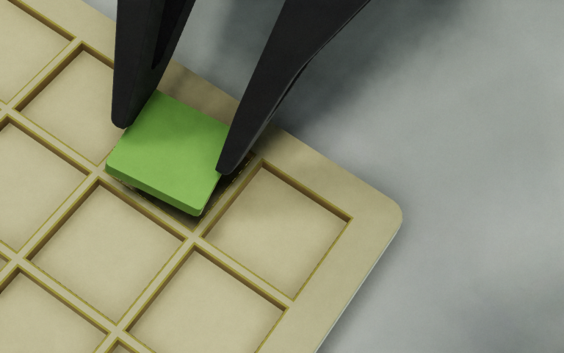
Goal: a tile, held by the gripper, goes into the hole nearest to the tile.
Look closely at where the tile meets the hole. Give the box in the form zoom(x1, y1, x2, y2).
zoom(20, 40, 310, 330)
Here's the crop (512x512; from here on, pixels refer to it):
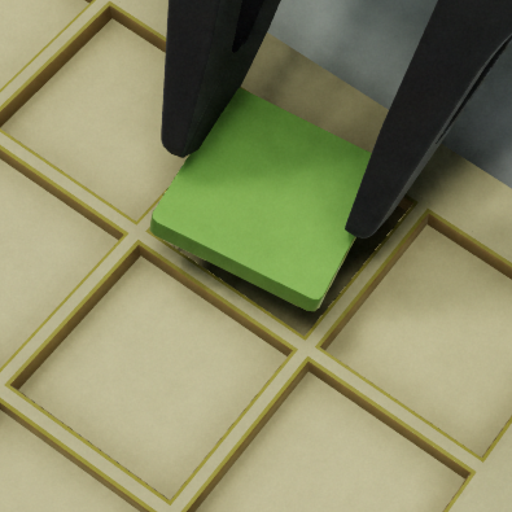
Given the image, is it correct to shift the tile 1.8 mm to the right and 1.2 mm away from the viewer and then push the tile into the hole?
No. Tilt the tile's upper end 9° to the left, pivoting on its leading end. Twist it 12° clockwise, as seen from its upper end. Then make that move, and guide it straight in.
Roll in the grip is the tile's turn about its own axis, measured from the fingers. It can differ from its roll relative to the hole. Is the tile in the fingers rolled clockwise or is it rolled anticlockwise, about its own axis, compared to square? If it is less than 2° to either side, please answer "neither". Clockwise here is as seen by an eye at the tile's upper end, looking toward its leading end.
neither
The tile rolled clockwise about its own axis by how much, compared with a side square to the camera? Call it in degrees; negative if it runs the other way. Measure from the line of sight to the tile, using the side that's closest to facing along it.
11
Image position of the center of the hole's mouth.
(284, 216)
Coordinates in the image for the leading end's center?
(271, 203)
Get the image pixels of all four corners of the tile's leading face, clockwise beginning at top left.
(230, 98), (388, 177), (314, 315), (145, 232)
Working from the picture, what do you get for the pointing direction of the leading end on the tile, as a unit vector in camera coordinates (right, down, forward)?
[-0.26, 0.47, 0.84]
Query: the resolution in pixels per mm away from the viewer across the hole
6.2
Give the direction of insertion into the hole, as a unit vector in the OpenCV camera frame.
[-0.10, 0.45, 0.89]
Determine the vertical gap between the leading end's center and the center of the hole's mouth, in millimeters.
6.1
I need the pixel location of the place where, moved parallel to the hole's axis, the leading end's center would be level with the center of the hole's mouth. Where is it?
(271, 224)
